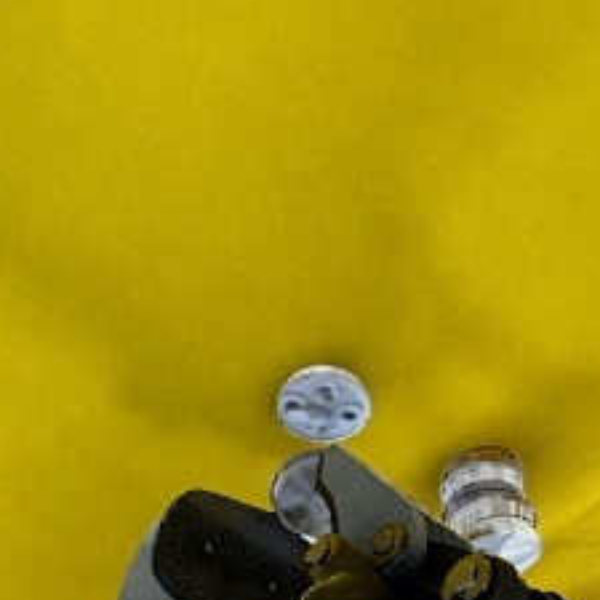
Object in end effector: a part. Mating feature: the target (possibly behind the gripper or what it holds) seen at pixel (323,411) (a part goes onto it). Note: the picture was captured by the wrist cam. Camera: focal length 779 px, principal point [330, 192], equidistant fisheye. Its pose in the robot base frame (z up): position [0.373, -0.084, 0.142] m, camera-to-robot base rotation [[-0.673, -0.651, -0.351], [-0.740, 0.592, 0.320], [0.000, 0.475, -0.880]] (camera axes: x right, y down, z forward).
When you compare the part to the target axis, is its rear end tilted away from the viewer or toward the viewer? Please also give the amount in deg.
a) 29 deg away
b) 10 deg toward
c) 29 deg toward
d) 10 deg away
b

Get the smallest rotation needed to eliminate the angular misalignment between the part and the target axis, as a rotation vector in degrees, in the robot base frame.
[-8, -7, 0]

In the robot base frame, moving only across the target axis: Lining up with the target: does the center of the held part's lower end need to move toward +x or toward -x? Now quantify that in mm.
1.1 mm -x

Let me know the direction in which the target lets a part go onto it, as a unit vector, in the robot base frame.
[0.00, 0.00, -1.00]

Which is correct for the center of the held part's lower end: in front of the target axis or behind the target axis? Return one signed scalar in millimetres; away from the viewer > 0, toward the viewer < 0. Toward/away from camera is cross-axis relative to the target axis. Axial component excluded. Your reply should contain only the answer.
-1.5

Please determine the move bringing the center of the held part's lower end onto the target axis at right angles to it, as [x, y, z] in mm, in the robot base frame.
[-1.1, 1.1, 0.0]

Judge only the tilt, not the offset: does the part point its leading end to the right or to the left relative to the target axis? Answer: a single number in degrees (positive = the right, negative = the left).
-1
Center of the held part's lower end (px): [322, 488]
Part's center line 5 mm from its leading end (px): [323, 501]
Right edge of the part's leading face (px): [375, 487]
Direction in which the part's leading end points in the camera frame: [-0.02, -0.31, 0.95]
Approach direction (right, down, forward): [0.00, -0.48, 0.88]
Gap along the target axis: 29.0 mm
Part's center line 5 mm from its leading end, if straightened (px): [322, 503]
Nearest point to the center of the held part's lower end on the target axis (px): [322, 492]
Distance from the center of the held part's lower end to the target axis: 1.5 mm
